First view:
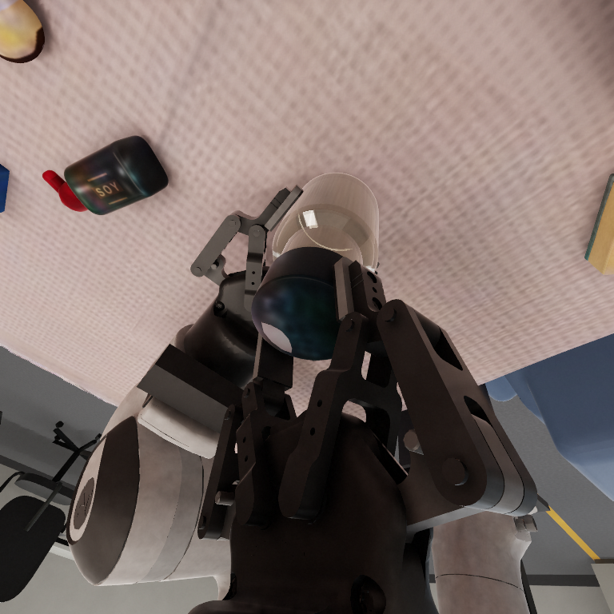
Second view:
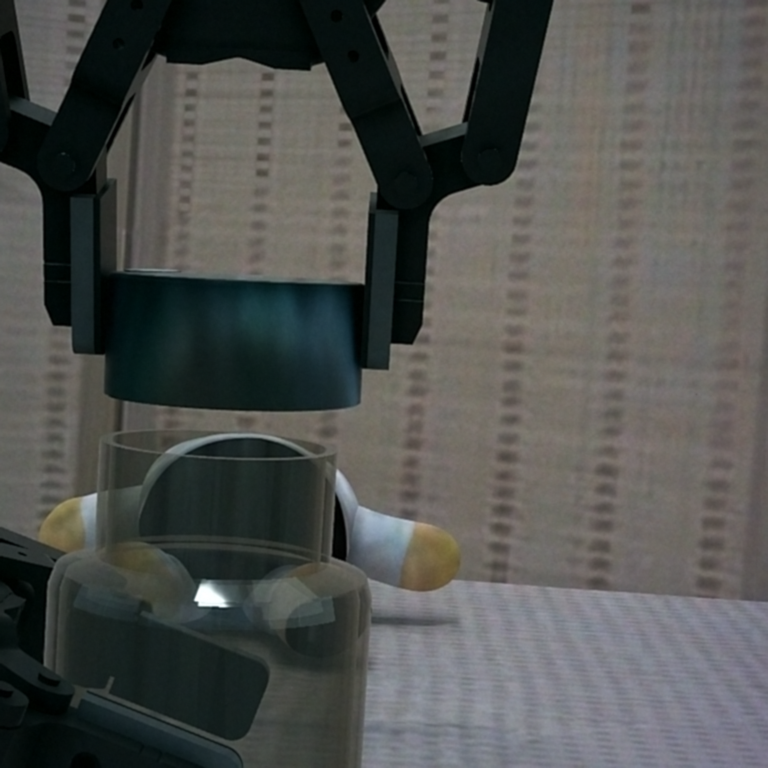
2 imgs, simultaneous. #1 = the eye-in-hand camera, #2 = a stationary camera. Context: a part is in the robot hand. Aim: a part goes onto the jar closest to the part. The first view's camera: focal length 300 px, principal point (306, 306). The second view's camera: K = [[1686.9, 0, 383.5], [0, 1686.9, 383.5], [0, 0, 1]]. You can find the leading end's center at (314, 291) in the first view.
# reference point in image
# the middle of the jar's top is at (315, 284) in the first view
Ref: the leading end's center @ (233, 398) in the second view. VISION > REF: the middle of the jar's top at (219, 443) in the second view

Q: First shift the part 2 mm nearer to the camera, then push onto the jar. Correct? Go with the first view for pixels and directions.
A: Not yet. That move goes the wrong way. Move the part 2 mm further from the camera. Then guide it straight on.
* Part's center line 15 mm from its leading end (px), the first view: (309, 307)
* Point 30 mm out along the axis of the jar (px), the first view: (307, 315)
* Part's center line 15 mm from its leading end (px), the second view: (235, 333)
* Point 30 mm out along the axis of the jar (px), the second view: (227, 315)
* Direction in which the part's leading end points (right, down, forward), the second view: [-0.05, 1.00, 0.08]
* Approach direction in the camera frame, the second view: [-0.06, 0.99, 0.08]
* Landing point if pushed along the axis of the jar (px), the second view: (230, 443)
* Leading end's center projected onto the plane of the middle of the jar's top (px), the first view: (317, 281)
